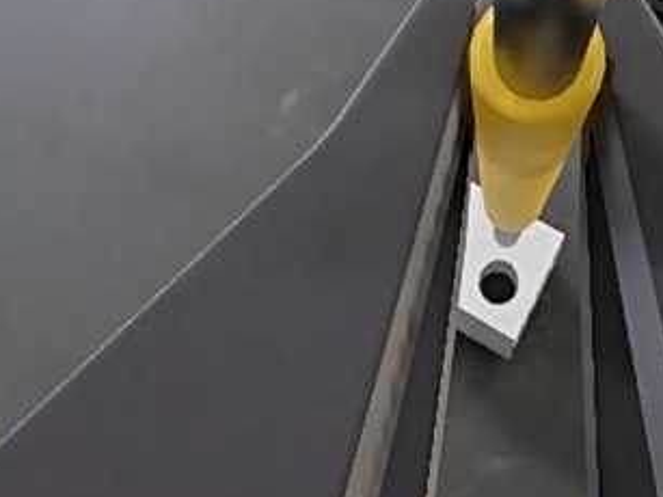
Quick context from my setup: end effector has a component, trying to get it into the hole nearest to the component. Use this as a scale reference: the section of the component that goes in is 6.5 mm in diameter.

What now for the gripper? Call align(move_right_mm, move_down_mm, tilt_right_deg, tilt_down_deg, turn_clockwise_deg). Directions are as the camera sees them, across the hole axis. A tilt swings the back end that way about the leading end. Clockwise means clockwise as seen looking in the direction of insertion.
align(-0.9, 6.5, 1, -8, 0)
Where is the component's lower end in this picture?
(506, 233)
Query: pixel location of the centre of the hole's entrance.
(498, 282)
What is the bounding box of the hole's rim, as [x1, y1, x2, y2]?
[477, 259, 519, 305]
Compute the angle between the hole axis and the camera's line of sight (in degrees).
9 degrees
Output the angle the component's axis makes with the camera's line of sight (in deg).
3 degrees
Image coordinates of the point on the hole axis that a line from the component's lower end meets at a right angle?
(502, 262)
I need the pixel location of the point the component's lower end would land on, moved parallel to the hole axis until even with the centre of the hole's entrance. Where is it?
(502, 254)
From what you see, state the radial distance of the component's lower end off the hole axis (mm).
6.6 mm
